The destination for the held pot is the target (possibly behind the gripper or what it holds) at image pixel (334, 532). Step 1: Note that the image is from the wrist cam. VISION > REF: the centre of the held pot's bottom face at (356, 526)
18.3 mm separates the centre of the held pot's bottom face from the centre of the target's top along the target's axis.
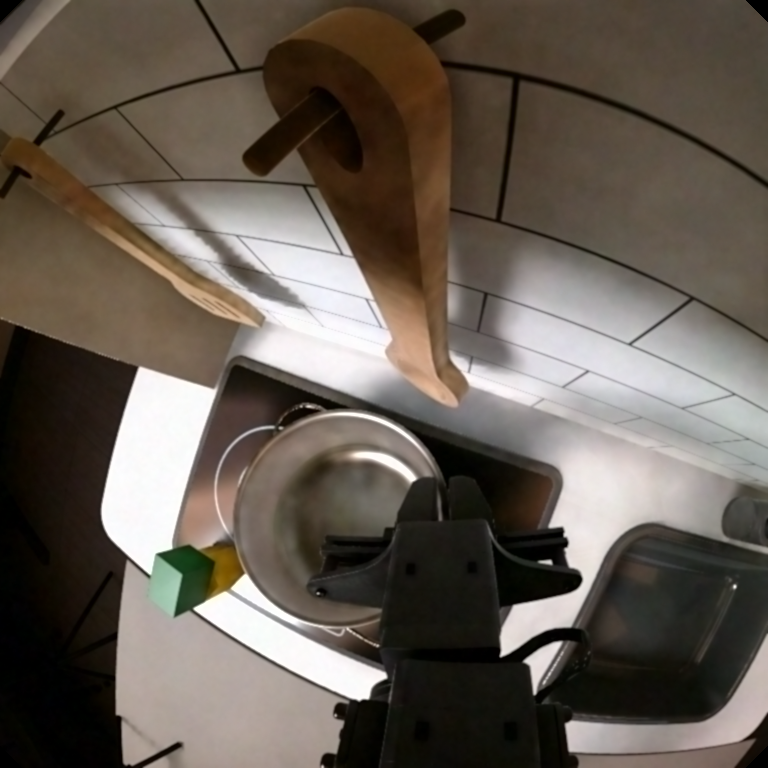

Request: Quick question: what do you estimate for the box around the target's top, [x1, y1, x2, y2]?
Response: [174, 362, 556, 689]
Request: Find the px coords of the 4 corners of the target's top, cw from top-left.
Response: (233, 362), (556, 478), (456, 689), (174, 549)
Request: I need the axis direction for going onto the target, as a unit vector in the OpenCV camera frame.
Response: [0.18, 0.18, 0.97]
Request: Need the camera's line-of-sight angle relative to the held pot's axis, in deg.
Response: 16°
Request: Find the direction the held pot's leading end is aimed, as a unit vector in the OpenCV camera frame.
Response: [0.18, 0.48, 0.86]
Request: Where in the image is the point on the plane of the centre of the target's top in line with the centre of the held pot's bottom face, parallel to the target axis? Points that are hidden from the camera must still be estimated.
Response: (363, 521)
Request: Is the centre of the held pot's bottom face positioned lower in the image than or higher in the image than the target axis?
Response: higher
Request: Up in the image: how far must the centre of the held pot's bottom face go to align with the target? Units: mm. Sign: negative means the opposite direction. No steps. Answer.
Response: -10
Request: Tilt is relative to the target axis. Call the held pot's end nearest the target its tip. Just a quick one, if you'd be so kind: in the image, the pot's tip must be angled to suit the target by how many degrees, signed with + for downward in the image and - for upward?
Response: -18°
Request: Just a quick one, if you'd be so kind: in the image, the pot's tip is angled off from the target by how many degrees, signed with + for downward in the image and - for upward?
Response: +18°
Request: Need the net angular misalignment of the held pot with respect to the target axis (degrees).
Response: 18°
